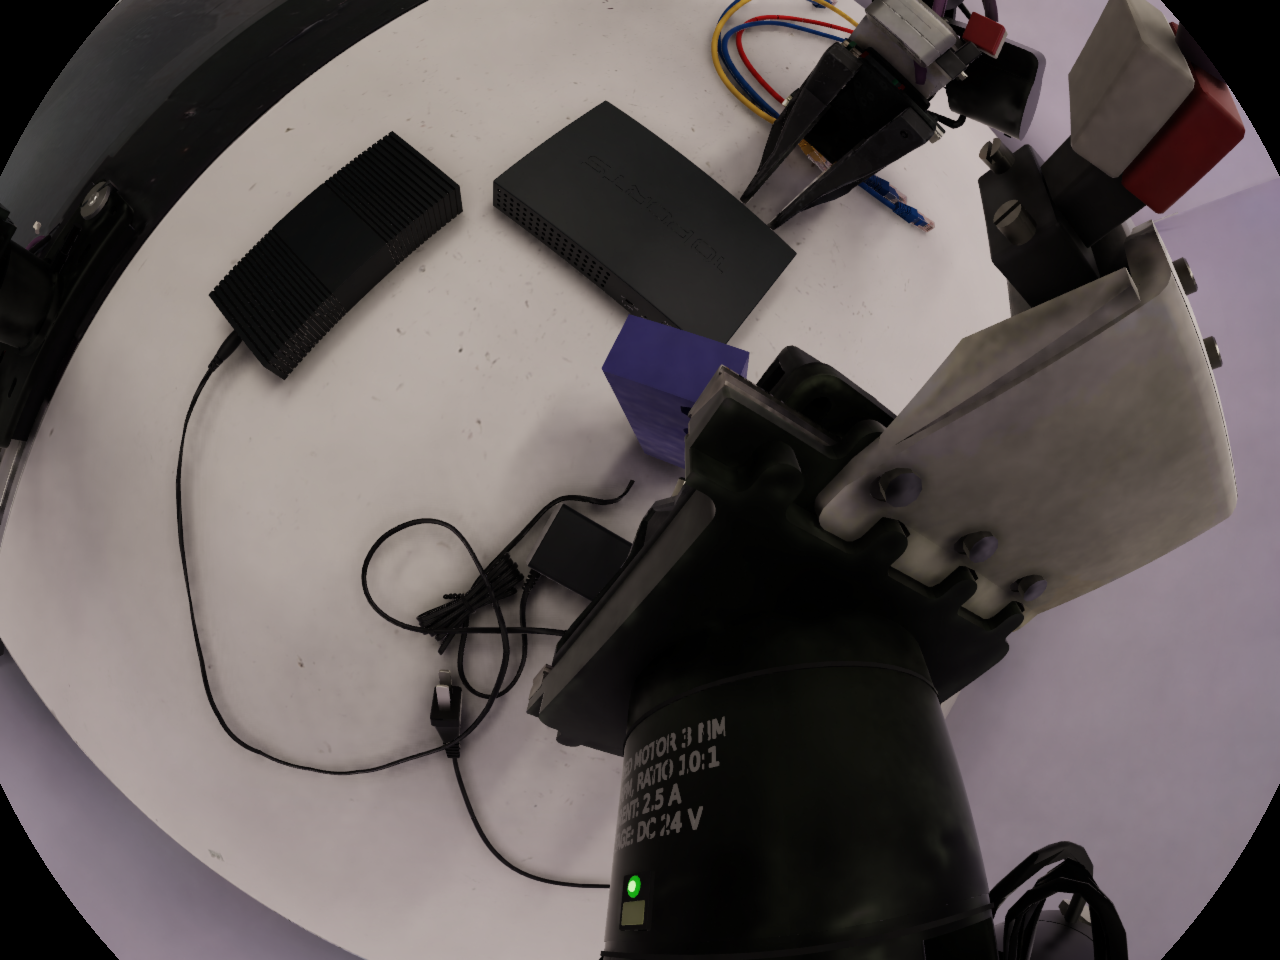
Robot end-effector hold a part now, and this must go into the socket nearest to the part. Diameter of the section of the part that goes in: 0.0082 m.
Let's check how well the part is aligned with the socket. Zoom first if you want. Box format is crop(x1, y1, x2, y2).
crop(640, 410, 740, 510)
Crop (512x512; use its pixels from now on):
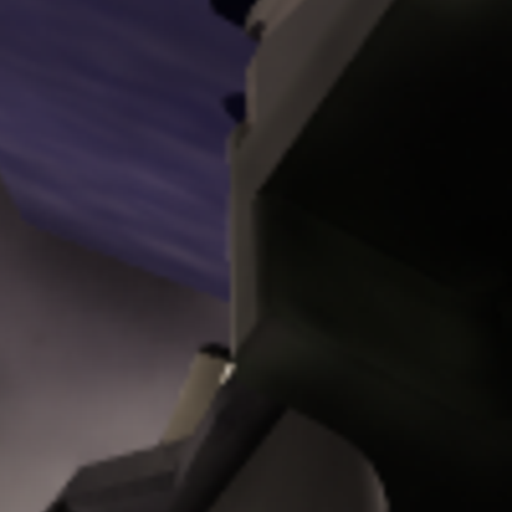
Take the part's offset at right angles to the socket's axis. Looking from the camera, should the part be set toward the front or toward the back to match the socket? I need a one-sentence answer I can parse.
It should be set toward the front.
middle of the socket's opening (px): [292, 129]
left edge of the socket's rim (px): [221, 100]
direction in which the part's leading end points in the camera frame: [0.39, -0.90, 0.18]
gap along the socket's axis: 17.8 mm
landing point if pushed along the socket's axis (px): [319, 153]
